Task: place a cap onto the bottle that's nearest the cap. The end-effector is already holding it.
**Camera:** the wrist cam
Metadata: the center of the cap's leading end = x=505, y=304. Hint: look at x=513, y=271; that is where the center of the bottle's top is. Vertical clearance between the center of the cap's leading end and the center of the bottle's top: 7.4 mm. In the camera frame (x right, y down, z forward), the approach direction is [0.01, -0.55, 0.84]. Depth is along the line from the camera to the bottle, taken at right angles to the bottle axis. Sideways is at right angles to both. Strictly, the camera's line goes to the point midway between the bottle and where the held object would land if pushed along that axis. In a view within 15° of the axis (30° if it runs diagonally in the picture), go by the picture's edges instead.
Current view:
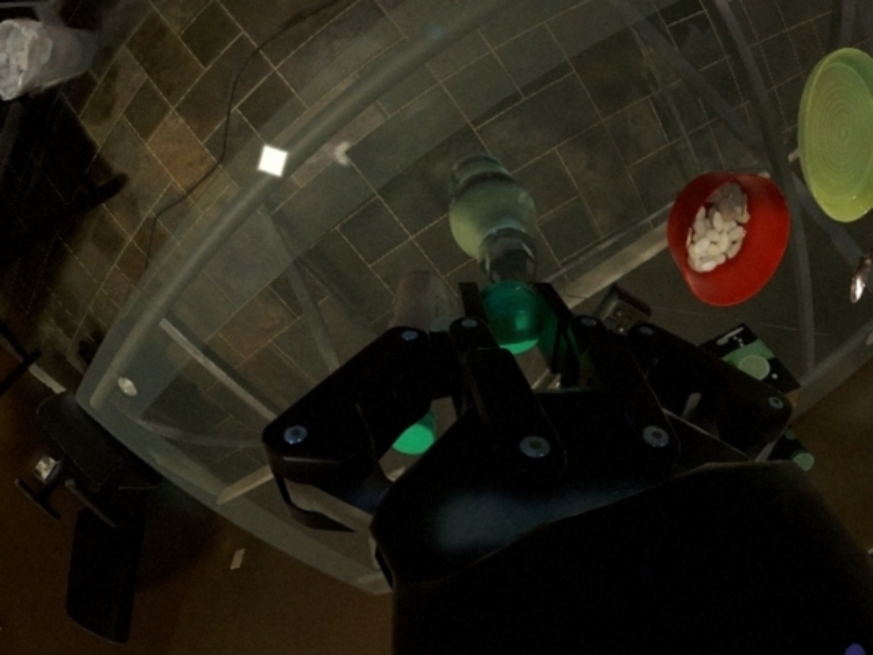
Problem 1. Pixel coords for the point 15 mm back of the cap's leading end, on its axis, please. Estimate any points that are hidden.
x=510, y=332
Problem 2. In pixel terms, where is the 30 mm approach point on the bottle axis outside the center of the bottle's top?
x=526, y=309
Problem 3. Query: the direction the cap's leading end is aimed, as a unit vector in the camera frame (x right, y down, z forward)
[-0.02, -0.75, 0.66]
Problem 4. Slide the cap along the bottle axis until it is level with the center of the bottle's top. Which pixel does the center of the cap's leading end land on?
x=502, y=295
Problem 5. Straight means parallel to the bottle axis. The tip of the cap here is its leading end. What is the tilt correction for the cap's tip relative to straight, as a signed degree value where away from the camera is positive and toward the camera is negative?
+15°
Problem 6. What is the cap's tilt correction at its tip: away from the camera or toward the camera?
The tip needs 15° away from the camera.
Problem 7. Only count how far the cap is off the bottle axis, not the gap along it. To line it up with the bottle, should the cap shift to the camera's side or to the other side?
the camera's side
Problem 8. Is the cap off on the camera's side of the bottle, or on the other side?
the other side
